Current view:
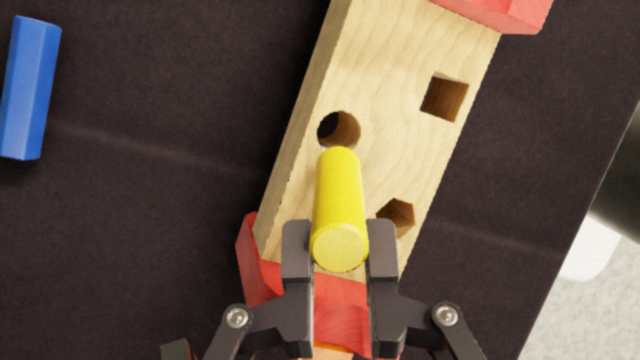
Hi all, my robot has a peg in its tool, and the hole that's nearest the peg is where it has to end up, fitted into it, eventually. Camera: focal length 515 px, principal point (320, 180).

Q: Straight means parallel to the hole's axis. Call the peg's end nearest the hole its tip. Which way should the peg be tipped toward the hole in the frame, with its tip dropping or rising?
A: dropping

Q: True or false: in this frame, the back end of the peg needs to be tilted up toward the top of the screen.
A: True

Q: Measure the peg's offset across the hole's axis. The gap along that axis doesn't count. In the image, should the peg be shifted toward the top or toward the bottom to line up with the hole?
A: Toward the top

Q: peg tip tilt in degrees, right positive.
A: 15

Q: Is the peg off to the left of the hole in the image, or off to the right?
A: It's off to the left.

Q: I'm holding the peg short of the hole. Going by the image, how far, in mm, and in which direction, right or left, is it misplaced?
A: 2.0 mm, left
